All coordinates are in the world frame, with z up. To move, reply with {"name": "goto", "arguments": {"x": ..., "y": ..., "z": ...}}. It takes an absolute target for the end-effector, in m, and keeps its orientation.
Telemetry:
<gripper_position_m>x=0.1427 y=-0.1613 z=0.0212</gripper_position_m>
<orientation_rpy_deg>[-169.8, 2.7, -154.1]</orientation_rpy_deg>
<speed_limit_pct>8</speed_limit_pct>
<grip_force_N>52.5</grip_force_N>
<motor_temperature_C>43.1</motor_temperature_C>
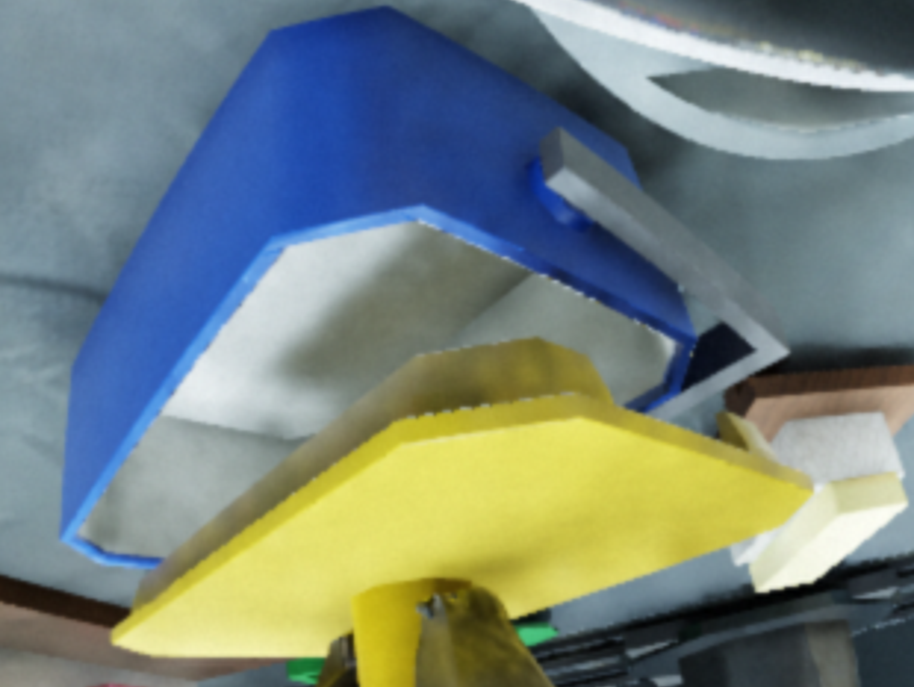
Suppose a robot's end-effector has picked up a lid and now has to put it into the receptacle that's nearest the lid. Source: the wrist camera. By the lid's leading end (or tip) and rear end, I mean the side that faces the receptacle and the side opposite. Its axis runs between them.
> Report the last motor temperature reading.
43.1 C

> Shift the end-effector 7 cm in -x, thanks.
{"name": "goto", "arguments": {"x": 0.0727, "y": -0.1613, "z": 0.0212}}

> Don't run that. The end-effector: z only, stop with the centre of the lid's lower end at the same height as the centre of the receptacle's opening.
{"name": "goto", "arguments": {"x": 0.1427, "y": -0.1613, "z": 0.0098}}
